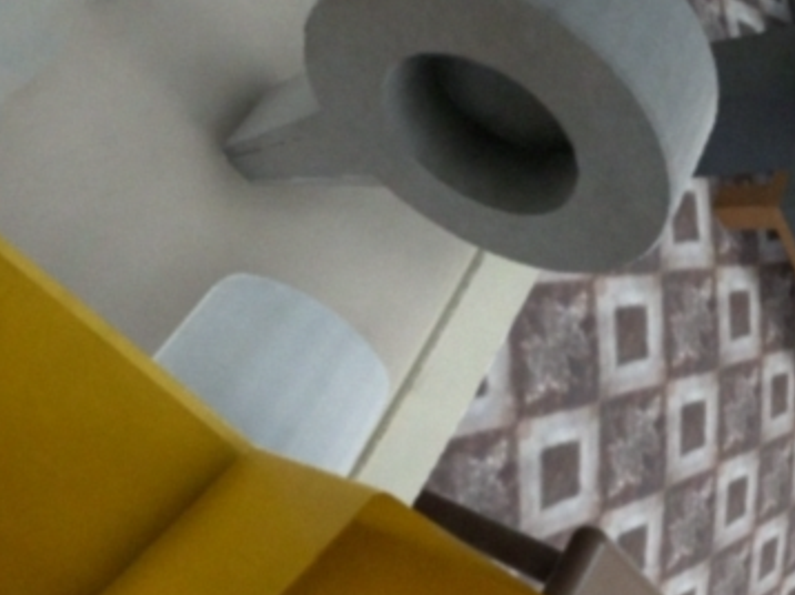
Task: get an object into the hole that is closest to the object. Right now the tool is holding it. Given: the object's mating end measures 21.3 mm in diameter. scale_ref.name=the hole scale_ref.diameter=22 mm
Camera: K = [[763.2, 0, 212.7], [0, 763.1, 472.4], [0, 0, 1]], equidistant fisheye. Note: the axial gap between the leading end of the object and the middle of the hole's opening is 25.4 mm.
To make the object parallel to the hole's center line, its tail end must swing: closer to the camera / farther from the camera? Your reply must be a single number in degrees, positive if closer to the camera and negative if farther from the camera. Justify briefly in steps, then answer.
If it were straight, the object would be seen about 74° from end-on
It's seen about 68° from end-on
Its tail end leans 74 - 68 = 6° closer to the camera, so its leading end points farther from the camera
Final answer: -6
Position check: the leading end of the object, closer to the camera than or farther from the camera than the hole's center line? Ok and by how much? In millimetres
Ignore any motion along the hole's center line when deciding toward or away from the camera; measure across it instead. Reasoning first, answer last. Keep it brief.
Leading end at [305, 336], hole at [476, 138]
Gap along the axis ≈ 25.4 mm
Pushed straight in, it lands at [429, 156]
Its miss has a component of 41.7 px farther from the camera
Scale that way ≈ 5.16 px/mm
Offset = 41.7 / 5.16 = 8.1 mm
Final answer: 8.1 mm farther
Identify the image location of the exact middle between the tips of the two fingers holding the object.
[142, 535]
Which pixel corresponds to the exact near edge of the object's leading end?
[327, 299]
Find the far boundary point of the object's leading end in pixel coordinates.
[287, 364]
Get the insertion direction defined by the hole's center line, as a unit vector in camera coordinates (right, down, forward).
[0.57, -0.82, 0.07]
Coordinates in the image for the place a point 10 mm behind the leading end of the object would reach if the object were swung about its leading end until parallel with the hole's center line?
[248, 418]
